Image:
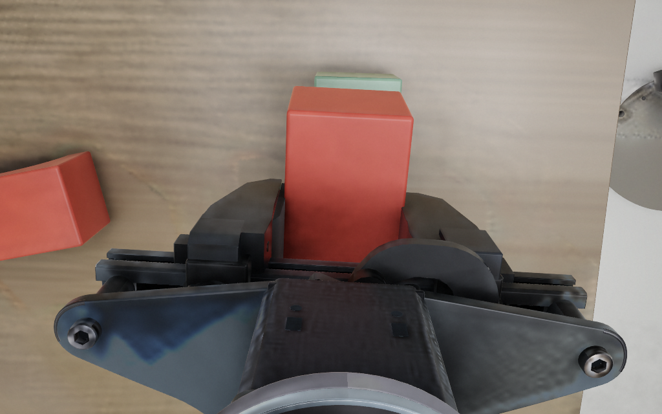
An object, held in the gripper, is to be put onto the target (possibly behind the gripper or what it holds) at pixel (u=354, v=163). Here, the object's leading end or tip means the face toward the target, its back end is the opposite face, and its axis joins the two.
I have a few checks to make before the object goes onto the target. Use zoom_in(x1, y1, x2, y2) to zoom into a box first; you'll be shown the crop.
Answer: zoom_in(110, 4, 520, 414)
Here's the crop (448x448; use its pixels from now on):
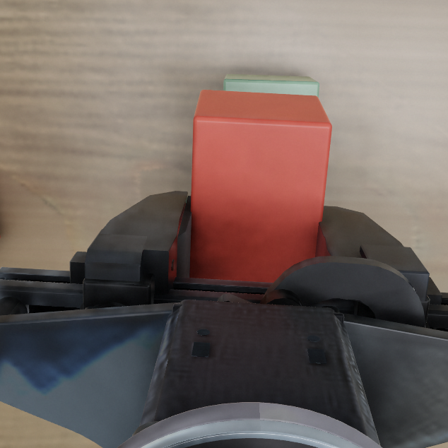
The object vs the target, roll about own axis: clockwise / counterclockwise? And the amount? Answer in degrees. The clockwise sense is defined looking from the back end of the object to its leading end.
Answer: clockwise, 1°
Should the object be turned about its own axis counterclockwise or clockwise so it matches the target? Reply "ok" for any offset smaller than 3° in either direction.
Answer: ok
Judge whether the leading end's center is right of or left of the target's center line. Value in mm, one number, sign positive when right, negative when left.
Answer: -5.4
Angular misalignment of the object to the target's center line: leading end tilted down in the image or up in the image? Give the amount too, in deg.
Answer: up, 7°
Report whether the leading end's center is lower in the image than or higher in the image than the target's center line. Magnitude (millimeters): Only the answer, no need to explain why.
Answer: lower, 0.4 mm
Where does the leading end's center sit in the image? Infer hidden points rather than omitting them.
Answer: (252, 202)
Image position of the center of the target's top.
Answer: (267, 173)
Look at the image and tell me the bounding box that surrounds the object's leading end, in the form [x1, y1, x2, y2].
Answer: [193, 88, 318, 303]
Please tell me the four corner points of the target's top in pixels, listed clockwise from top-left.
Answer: (222, 77), (321, 80), (309, 263), (218, 260)
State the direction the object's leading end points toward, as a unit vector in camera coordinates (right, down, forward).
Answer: [0.00, -0.38, 0.93]
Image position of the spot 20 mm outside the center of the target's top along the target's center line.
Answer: (269, 186)
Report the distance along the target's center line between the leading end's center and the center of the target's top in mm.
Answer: Unclear when looking along the axis: about 25 to 48 mm. A side view would settle it.
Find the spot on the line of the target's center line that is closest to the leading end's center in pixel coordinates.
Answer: (272, 201)
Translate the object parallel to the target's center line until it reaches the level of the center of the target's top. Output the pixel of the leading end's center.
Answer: (251, 175)
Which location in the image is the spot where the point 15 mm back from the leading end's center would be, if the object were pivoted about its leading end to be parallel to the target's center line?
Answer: (253, 216)
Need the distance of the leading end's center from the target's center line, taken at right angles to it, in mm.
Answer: 5.4 mm
